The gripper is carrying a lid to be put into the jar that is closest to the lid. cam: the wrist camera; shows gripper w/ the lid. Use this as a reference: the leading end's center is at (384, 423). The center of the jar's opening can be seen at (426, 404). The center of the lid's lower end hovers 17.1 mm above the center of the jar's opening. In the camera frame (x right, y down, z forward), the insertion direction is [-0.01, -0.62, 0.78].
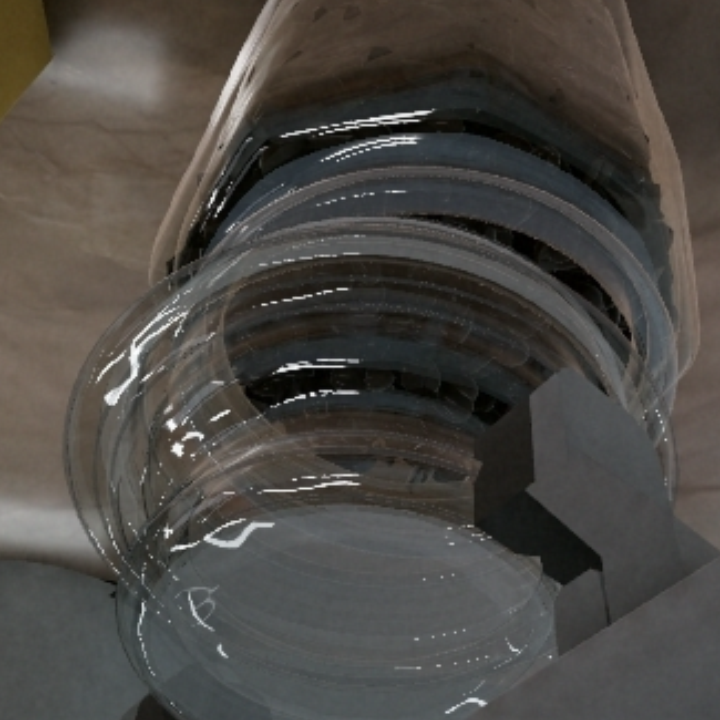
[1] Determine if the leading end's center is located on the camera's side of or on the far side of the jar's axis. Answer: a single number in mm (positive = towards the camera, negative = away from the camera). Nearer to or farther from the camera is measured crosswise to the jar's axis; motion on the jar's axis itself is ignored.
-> 10.7

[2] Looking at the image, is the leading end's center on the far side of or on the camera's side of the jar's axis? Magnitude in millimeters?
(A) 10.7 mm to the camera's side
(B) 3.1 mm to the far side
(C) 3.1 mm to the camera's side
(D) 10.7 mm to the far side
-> A

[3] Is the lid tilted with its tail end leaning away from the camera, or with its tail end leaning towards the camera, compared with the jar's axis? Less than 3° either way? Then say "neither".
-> towards

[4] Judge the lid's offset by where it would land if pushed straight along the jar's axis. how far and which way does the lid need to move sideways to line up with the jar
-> 7.3 mm right

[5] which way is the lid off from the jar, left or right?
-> left

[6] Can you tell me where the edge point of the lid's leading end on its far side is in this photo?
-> (374, 586)

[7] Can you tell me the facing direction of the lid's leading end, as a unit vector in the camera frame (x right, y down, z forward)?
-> [-0.01, -0.56, 0.83]

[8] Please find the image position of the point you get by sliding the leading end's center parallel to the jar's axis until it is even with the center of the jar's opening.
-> (390, 358)

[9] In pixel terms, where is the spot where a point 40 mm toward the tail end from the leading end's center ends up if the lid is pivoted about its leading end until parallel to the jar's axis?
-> (363, 627)
